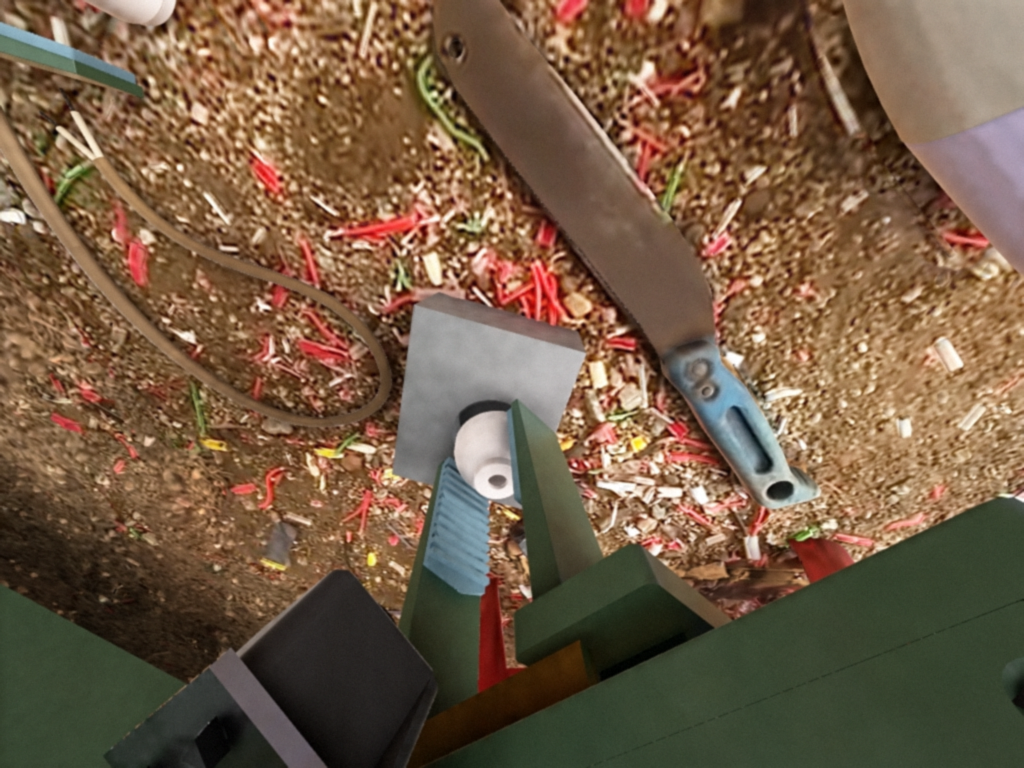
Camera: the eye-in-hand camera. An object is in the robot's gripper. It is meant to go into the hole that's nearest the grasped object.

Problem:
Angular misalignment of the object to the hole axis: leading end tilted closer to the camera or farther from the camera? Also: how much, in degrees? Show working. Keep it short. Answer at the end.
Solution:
Leading end at (495, 444)
20 mm back along its center line: (497, 477)
If it were straight, that would be at (489, 474)
The difference has a component of 0.9 px farther from the camera
At about 2.07 px/mm, that's 0.9 / 2.07 = 0.4 mm
Its back end leans asin(0.4 / 20) = 1° that way, so its leading end points closer to the camera
Final answer: 1 degree closer
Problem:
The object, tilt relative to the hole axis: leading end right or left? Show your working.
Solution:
Leading end at (495, 444)
20 mm back along its center line: (497, 477)
If it were straight, that would be at (489, 474)
The difference has a component of 8.5 px right
At about 2.63 px/mm, that's 8.5 / 2.63 = 3.2 mm
Its back end leans asin(3.2 / 20) = 9° that way, so its leading end points left
Final answer: Left
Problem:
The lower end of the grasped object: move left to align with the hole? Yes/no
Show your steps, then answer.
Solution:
Leading end at (495, 444), hole at (492, 436)
Gap along the axis ≈ 4.5 mm
Pushed straight in, it lands at (497, 438)
Its miss has a component of 4.8 px right
Scale that way ≈ 2.23 px/mm
Offset = 4.8 / 2.23 = 2.2 mm
Final answer: Yes
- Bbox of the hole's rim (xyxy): [452, 400, 534, 470]
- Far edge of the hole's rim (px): (485, 468)
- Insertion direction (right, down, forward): [0.09, -0.41, 0.91]
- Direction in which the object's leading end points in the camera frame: [-0.07, -0.46, 0.89]
